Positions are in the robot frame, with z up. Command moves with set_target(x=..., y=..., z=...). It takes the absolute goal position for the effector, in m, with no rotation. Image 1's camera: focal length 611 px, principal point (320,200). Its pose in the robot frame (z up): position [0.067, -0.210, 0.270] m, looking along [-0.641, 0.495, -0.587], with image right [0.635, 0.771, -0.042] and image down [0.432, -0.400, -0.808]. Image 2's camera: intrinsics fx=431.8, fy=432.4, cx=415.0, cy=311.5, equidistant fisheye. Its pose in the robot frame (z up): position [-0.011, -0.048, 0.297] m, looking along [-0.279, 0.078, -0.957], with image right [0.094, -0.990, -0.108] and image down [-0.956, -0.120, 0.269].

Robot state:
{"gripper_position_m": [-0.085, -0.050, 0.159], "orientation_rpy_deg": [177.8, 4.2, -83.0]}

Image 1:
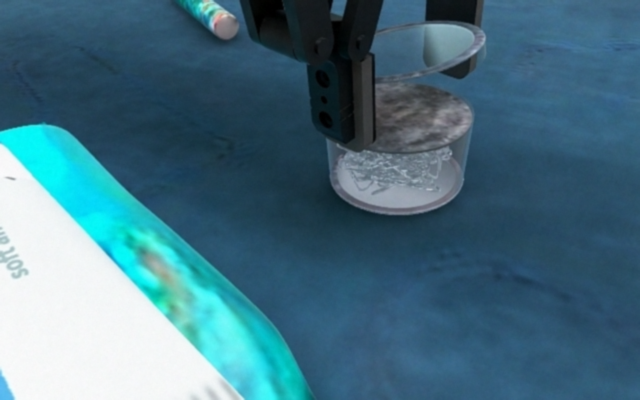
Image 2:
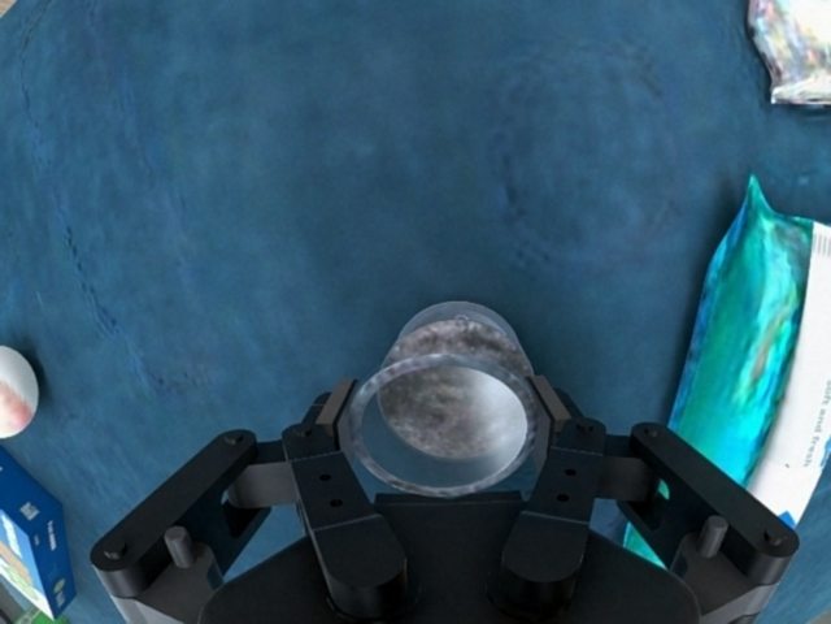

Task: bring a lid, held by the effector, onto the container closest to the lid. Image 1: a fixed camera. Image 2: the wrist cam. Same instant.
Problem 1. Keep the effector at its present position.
set_target(x=-0.085, y=-0.050, z=0.159)
